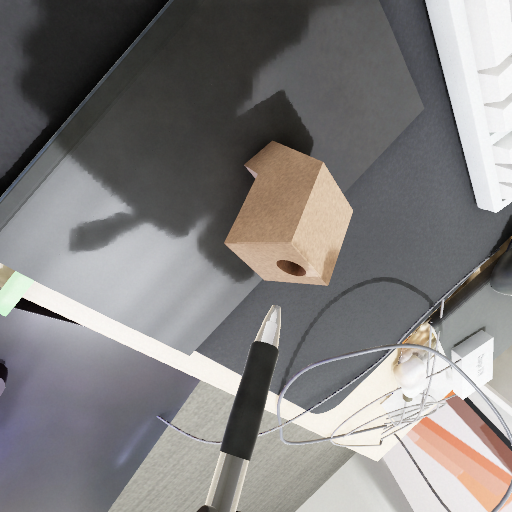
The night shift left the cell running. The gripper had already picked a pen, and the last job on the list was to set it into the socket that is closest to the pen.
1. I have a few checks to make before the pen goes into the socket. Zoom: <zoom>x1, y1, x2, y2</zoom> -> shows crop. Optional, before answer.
<zoom>180, 220, 360, 400</zoom>
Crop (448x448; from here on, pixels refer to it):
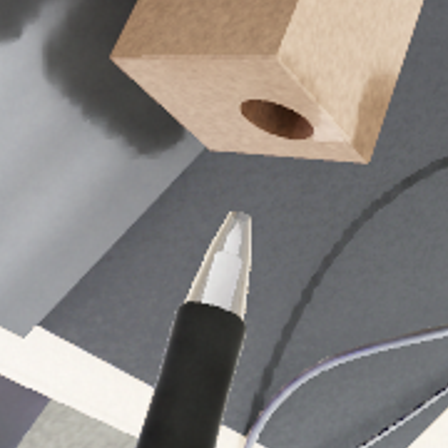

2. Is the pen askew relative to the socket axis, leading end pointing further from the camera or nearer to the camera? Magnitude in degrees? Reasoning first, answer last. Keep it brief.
If it were straight, the pen would be seen about 73° from end-on
It's seen about 68° from end-on
Its back end leans 73 - 68 = 5° nearer to the camera, so its leading end points further from the camera
=> further, 5°

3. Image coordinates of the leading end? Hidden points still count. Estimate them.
(240, 215)

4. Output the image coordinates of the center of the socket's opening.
(276, 120)

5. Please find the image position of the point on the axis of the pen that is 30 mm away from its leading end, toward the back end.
(189, 399)

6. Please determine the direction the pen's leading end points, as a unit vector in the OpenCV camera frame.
[0.28, -0.83, 0.49]

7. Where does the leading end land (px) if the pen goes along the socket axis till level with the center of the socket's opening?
(277, 119)

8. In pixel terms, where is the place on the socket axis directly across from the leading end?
(239, 215)
